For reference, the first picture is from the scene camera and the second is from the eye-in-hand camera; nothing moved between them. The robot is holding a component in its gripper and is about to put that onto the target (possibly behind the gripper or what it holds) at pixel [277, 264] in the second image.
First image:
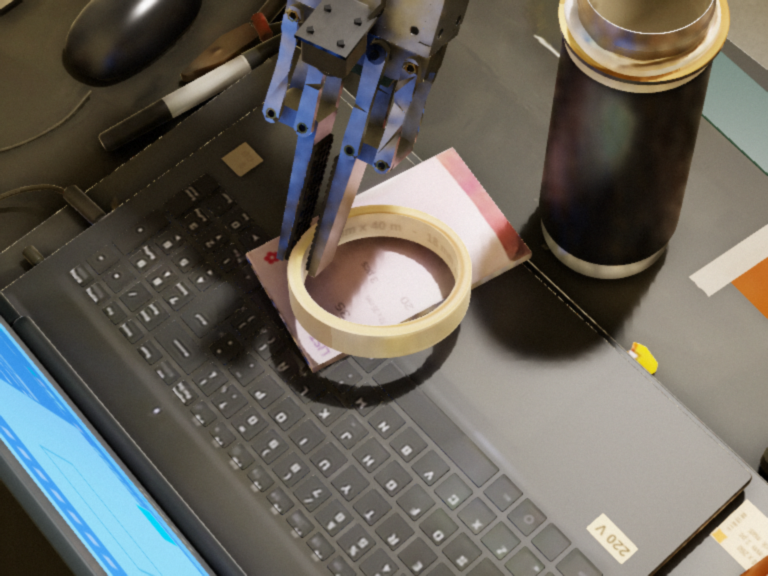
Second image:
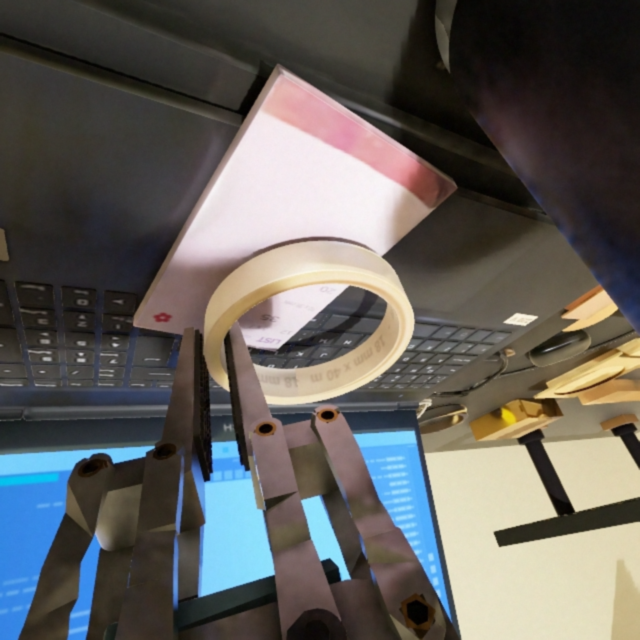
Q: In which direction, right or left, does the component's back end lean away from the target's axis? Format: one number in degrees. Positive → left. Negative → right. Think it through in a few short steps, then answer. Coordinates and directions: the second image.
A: Leading end at (305, 319)
10 mm back along its center line: (308, 334)
If it were straight, that would be at (309, 336)
The difference has a component of 0.4 px left
At about 2.08 px/mm, that's 0.4 / 2.08 = 0.2 mm
Its back end leans asin(0.2 / 10) = 1° that way, so its leading end points right
Answer: 1

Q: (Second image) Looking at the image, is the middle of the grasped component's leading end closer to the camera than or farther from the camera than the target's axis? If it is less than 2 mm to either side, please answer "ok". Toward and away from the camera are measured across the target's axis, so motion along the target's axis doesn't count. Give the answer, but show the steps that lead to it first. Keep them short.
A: The second image: leading end at (305, 319), target at (277, 264)
The first image: leading end at (379, 290), target at (386, 252)
Let g be the gap along the axis, d the offset away from the second image's camera, and s the offset to the right in the second image
s ≈ 7.8 mm
In the second image it looks 28.7 mm out along the axis: 0.76 g + 0.65 d - 0.02 s = 28.7
In the first image it looks -19.8 mm out along the axis: 0.5 g - 0.78 d - 0.37 s = -19.8
Solving: g = 12.5 mm, d = 29.7 mm
Answer: Farther

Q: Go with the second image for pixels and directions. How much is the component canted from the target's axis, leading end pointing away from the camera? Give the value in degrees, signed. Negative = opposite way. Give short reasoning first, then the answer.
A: If it were straight, the component would be seen about 58° from end-on
It's seen about 47° from end-on
Its back end leans 58 - 47 = 11° closer to the camera, so its leading end points farther from the camera
Answer: 11
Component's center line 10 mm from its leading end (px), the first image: (379, 278)
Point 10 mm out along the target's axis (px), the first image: (385, 244)
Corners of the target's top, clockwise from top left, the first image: (241, 252), (454, 145), (532, 253), (312, 370)
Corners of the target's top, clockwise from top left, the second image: (281, 67), (459, 188), (276, 352), (128, 327)
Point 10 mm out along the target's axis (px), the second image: (280, 282)
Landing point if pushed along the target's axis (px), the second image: (301, 298)
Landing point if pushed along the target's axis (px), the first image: (381, 301)
